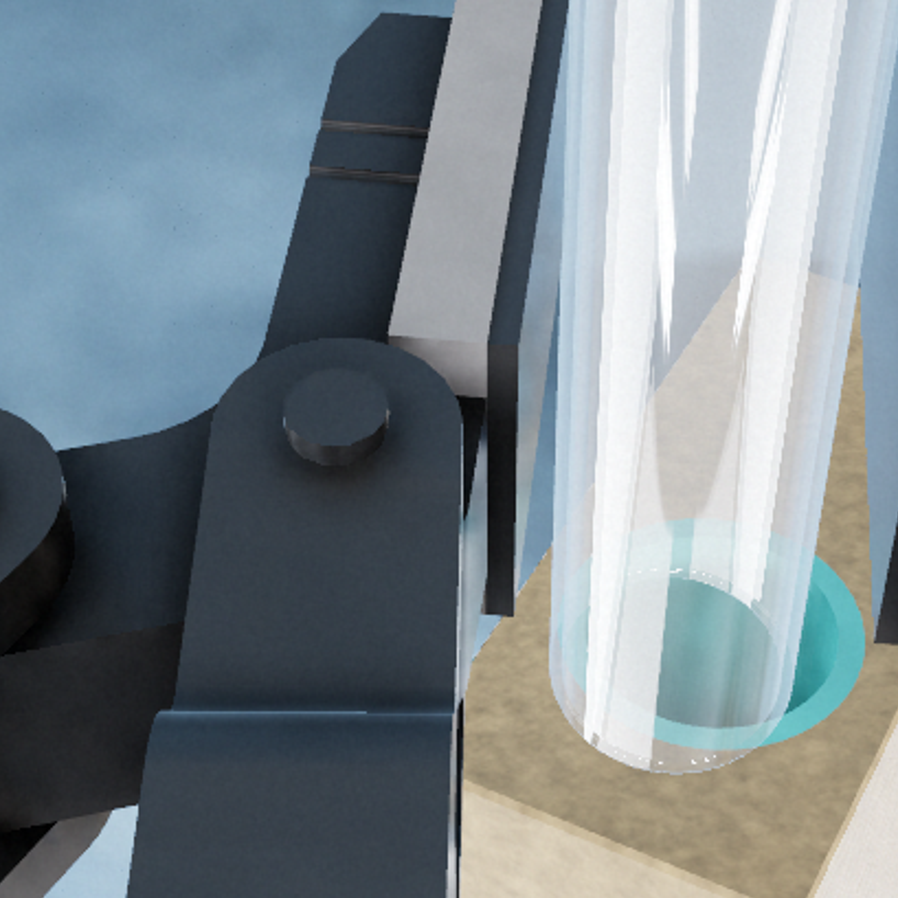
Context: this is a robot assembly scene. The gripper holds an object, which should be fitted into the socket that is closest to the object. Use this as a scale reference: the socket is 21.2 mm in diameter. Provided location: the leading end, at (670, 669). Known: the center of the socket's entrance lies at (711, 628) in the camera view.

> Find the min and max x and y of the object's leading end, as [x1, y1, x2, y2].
[549, 570, 792, 775]
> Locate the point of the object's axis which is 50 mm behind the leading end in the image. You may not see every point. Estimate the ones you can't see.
(712, 239)
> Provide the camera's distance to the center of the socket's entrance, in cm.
19.9 cm
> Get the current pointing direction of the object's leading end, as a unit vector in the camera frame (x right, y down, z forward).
[-0.01, 0.69, 0.72]
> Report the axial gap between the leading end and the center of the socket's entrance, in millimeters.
1.6 mm
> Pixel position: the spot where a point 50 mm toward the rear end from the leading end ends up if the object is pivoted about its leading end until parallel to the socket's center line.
(711, 176)
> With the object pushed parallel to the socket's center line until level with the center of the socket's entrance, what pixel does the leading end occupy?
(669, 682)
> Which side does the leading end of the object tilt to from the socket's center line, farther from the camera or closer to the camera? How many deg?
farther, 7.3°
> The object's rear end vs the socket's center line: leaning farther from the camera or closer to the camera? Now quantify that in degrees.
closer, 7.3°
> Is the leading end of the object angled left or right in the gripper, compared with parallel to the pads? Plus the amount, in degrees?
right, 0.1°
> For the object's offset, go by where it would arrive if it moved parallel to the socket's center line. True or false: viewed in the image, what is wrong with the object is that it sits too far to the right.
False
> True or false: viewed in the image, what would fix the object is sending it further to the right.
True
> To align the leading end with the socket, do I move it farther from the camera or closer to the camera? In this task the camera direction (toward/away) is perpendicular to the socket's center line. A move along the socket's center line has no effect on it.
farther
